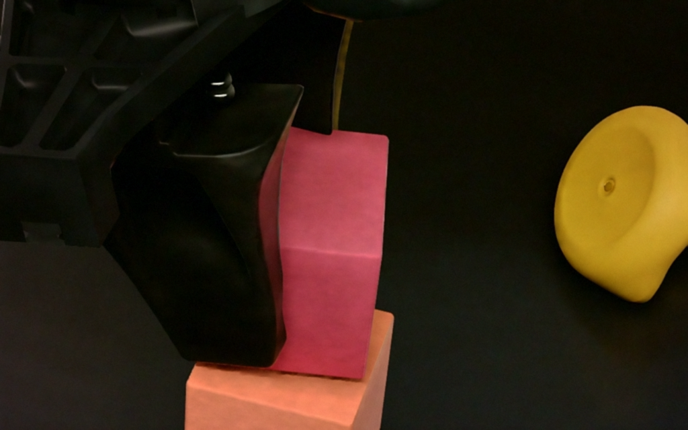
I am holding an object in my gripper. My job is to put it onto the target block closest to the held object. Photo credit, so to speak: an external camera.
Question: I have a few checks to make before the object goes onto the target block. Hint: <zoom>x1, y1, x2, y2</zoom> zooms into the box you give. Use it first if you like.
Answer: <zoom>120, 30, 520, 430</zoom>
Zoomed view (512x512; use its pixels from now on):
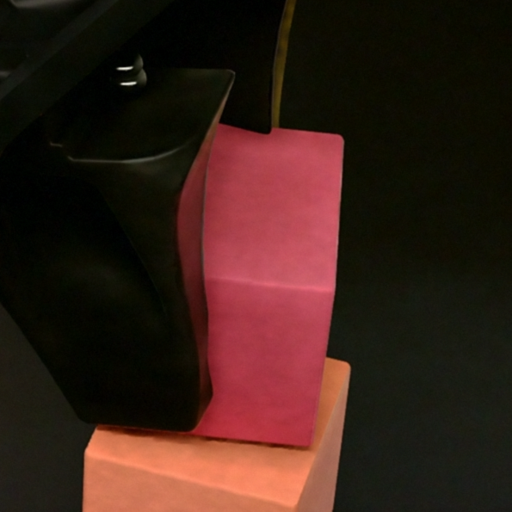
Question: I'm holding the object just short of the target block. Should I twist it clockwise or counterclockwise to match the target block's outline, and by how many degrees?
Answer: Clockwise, 11 degrees.
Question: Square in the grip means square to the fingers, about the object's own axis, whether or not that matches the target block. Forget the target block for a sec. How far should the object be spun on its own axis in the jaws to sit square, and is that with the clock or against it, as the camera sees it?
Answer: 11 degrees with the clock
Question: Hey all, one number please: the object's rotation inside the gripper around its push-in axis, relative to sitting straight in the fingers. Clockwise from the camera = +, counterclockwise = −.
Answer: -11°
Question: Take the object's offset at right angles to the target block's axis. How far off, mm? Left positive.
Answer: 1.5 mm
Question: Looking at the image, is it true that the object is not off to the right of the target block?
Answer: Yes
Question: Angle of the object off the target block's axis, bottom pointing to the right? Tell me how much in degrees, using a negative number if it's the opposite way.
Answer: +1
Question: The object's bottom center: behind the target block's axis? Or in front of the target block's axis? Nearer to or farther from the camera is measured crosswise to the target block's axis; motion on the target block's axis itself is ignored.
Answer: Behind
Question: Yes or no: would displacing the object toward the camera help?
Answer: Yes
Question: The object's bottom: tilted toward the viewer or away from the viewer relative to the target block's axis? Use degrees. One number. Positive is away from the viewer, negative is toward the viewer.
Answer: 0
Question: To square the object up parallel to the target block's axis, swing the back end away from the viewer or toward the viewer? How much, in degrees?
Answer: 0 deg
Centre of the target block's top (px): [220, 405]
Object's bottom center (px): [215, 358]
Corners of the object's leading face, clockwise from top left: [123, 272], [329, 294], [313, 449], [95, 427]
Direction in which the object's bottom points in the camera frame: [-0.06, 0.74, 0.67]
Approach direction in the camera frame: [-0.07, 0.74, 0.66]
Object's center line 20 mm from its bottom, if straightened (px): [222, 268]
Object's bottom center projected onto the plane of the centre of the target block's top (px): [214, 369]
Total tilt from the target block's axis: 1 deg
